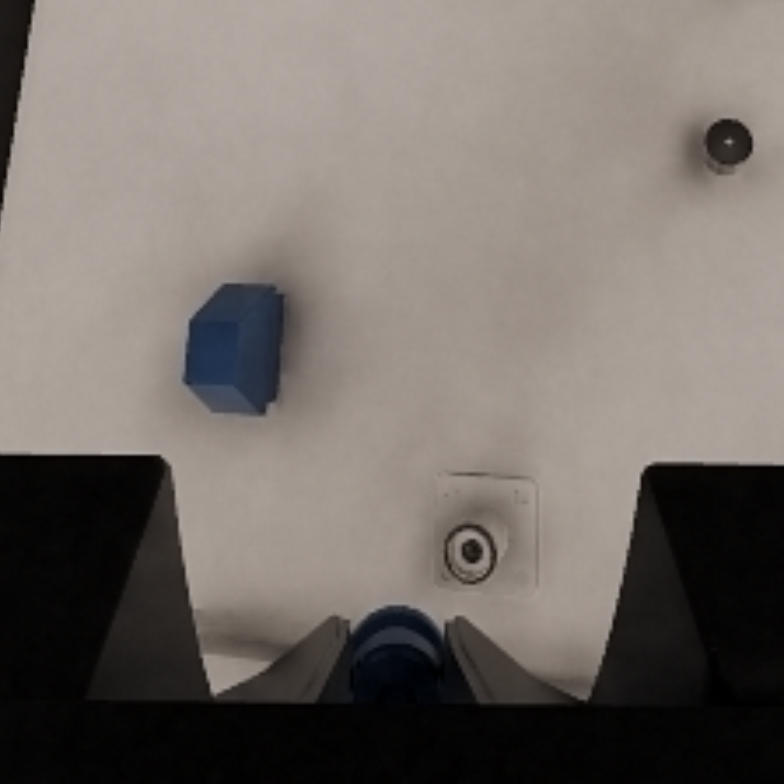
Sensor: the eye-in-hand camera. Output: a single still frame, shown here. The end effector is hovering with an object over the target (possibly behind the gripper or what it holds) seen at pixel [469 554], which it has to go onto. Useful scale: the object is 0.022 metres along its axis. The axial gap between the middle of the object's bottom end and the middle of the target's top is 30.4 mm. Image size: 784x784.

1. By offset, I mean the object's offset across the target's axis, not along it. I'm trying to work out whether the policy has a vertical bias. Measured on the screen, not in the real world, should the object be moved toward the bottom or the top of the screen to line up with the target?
Top

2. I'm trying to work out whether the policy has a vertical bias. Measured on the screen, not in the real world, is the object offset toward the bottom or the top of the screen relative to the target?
Bottom
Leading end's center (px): [396, 668]
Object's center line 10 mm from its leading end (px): [395, 693]
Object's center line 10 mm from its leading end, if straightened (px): [378, 693]
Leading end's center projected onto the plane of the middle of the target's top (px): [440, 607]
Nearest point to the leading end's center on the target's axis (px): [431, 604]
